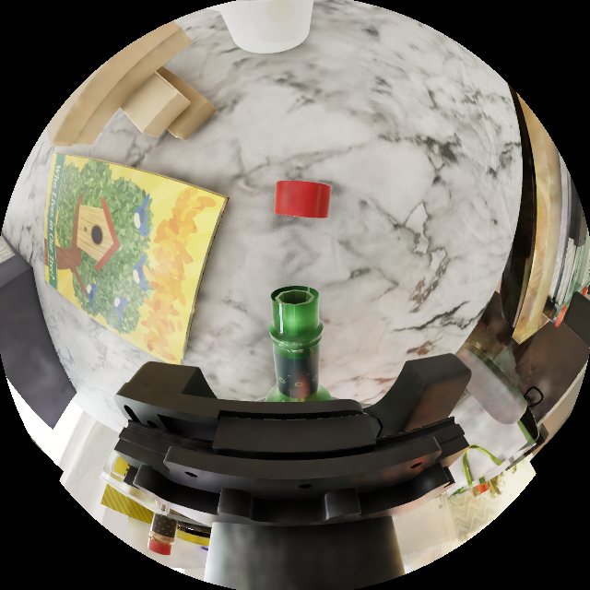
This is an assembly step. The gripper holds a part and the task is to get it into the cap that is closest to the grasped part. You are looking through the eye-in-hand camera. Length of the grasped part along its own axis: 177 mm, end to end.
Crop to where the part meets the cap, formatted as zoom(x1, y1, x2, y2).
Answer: zoom(170, 120, 460, 410)
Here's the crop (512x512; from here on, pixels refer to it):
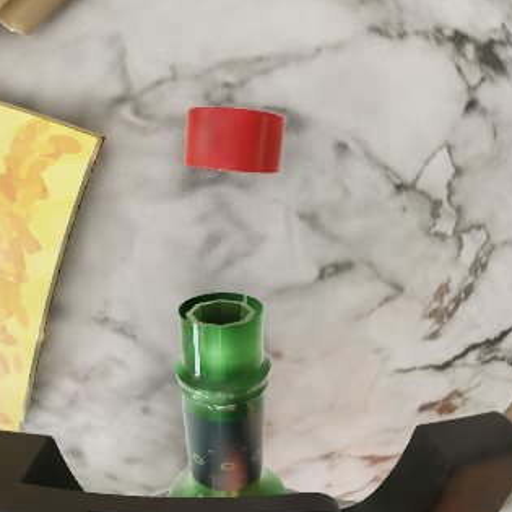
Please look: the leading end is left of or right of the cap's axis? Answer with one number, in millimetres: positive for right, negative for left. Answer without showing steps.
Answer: +0.3
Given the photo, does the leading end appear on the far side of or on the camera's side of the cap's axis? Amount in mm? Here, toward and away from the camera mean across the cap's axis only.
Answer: Unclear from this view: probably between 14.0 mm to the camera's side and 8.0 mm to the far side. I'd look again from closer, or from another side.
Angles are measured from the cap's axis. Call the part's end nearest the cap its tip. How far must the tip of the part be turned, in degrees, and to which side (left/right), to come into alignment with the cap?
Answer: 7 degrees, right
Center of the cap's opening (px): x=231, y=166
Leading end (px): x=220, y=307
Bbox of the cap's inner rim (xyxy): [185, 162, 278, 173]
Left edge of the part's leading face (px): x=178, y=308
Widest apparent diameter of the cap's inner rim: 93 px
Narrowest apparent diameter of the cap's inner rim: 7 px
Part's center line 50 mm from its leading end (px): x=225, y=446
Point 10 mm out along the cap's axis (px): x=228, y=205
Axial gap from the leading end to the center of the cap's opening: 35.6 mm
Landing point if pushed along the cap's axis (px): x=233, y=168
